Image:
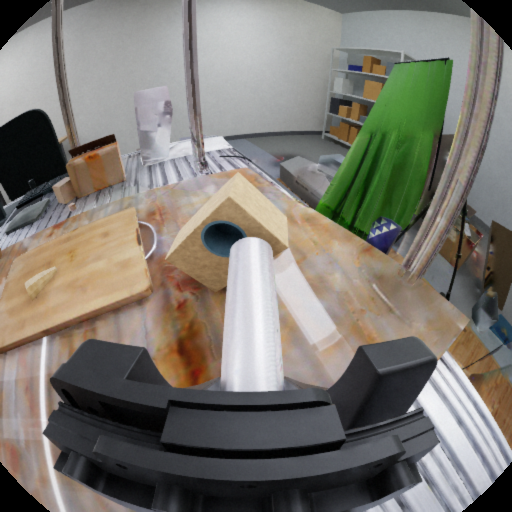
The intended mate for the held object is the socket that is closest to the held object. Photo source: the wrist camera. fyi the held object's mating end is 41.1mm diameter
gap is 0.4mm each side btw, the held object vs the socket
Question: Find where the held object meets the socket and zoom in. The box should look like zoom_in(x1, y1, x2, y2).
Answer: zoom_in(130, 130, 410, 410)
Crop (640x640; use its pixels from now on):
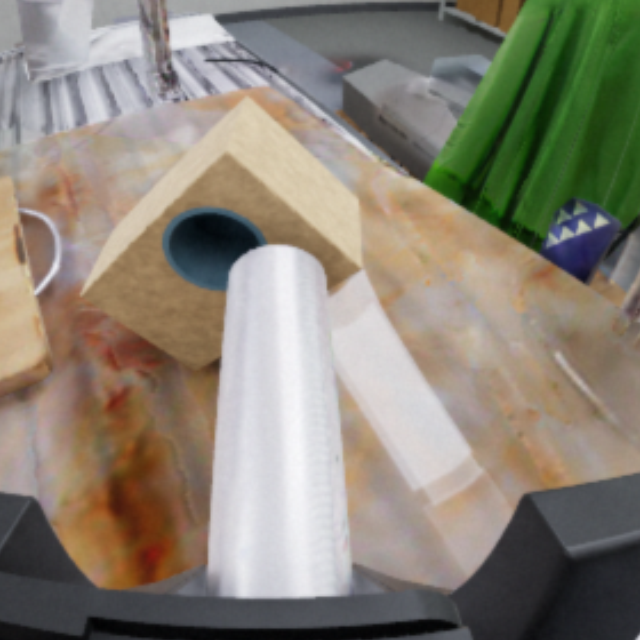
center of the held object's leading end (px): (277,280)
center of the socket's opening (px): (215,251)
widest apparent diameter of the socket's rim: 95 px
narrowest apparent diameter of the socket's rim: 71 px
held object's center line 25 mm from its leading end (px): (277,325)
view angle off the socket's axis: 42°
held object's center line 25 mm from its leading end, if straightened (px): (271,324)
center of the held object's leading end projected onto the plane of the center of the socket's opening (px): (279,261)
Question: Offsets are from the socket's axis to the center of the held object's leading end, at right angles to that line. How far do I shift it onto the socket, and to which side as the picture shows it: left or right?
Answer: 28.8 mm to the left
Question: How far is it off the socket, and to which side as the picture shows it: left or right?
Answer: 28.8 mm to the right
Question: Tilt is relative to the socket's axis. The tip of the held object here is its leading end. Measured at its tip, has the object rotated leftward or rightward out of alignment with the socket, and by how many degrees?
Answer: Leftward, 6°
